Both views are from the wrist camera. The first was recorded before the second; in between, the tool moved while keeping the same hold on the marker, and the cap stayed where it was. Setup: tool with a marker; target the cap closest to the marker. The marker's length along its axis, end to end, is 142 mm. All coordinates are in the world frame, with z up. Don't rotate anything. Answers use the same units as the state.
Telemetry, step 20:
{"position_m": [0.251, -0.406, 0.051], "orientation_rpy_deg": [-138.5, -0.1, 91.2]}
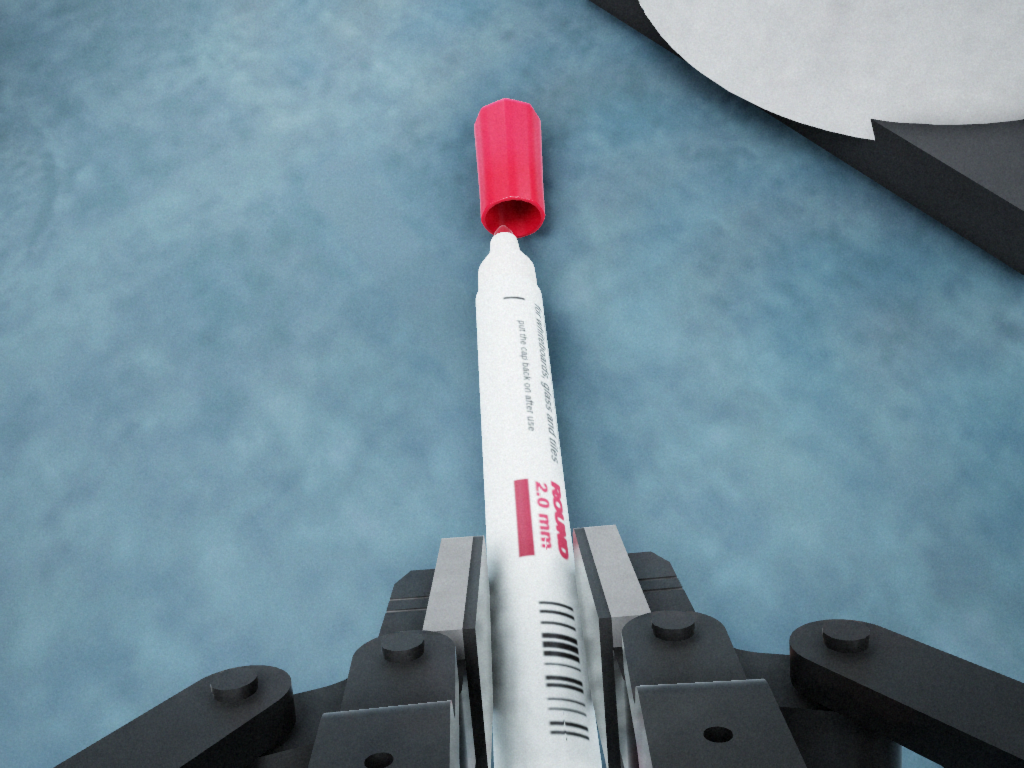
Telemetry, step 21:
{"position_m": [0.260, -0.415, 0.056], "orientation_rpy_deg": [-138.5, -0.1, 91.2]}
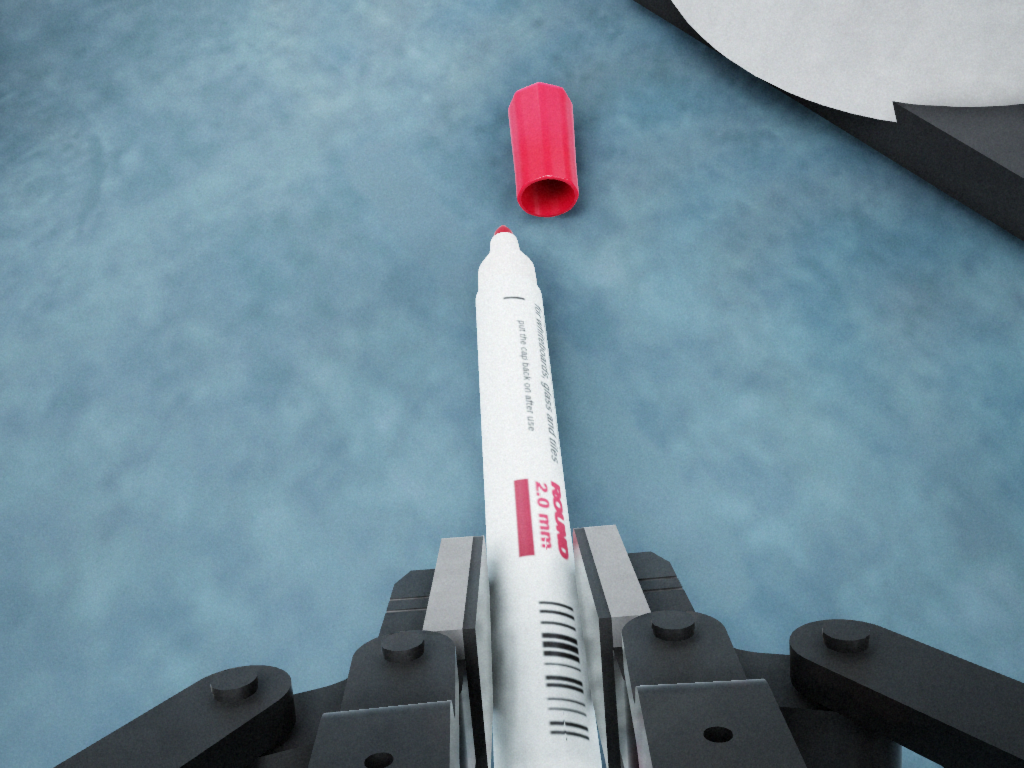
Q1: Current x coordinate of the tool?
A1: 0.260 m
